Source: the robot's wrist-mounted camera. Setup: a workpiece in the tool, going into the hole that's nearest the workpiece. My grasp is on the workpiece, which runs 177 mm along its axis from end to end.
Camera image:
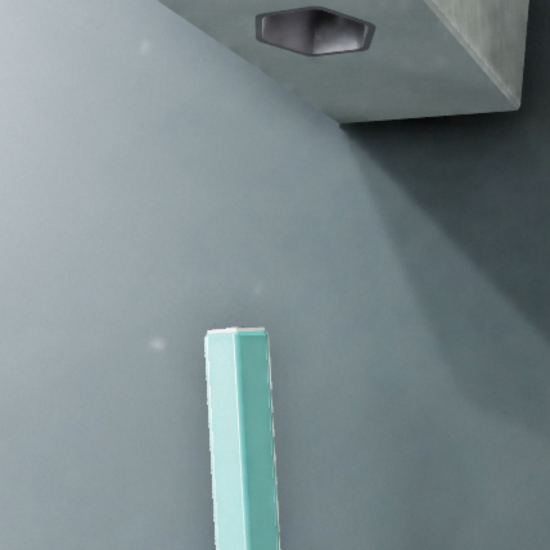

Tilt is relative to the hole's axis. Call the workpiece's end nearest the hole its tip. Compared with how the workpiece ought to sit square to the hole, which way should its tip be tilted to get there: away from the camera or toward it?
Away from the camera
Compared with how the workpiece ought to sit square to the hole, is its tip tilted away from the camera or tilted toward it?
Toward it
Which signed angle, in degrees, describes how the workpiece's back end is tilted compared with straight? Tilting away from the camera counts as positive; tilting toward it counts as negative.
+2°
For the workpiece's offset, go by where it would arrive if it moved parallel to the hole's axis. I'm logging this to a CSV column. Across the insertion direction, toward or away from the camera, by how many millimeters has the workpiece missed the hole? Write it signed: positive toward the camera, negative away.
2.4
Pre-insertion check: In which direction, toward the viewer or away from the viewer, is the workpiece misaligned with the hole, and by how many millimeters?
Toward the viewer, 2.4 mm
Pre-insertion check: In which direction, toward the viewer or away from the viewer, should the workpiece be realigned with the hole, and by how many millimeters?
Away from the viewer, 2.4 mm
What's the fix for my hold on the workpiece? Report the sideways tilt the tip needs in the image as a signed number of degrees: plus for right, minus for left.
8°
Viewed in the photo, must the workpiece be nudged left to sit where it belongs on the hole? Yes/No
No
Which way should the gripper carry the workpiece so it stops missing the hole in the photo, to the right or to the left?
It should carry it to the right.
